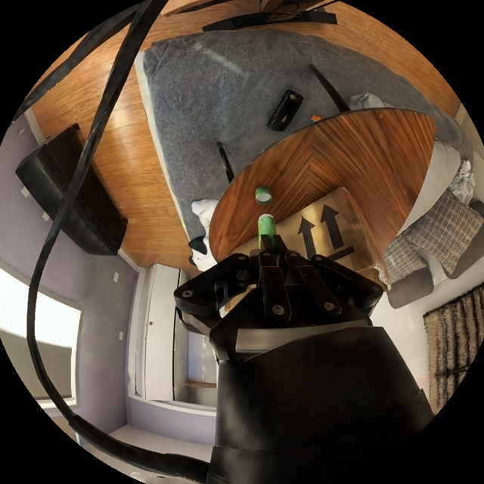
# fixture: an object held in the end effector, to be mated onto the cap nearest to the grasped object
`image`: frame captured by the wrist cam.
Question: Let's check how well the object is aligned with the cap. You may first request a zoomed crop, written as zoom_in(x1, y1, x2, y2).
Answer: zoom_in(200, 160, 300, 260)
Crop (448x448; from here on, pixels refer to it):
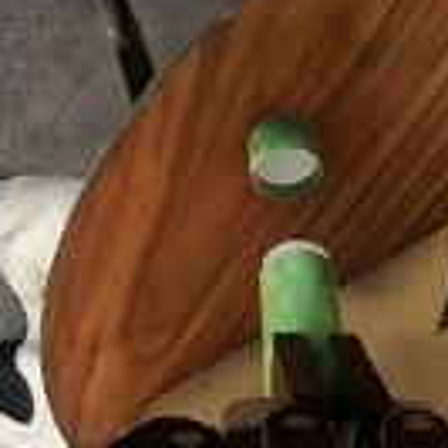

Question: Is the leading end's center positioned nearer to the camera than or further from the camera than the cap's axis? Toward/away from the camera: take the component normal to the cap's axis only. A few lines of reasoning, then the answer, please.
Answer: Leading end at (295, 259), cap at (285, 162)
Gap along the axis ≈ 26.5 mm
Pushed straight on, it lands at (286, 183)
Its miss has a component of 20.7 px further from the camera
Scale that way ≈ 2.76 px/mm
Offset = 20.7 / 2.76 = 7.5 mm
Answer: Further

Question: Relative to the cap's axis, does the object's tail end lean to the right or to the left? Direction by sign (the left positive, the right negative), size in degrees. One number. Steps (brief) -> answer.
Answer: Leading end at (295, 259)
20 mm back along its center line: (302, 327)
If it were straight, that would be at (303, 327)
The difference has a component of 1.0 px to the left
At about 4.35 px/mm, that's 1.0 / 4.35 = 0.2 mm
Its tail end leans asin(0.2 / 20) = 1° that way, so its leading end points to the right
Answer: 1

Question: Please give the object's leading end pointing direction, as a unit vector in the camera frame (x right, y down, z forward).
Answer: [0.00, -0.85, 0.53]
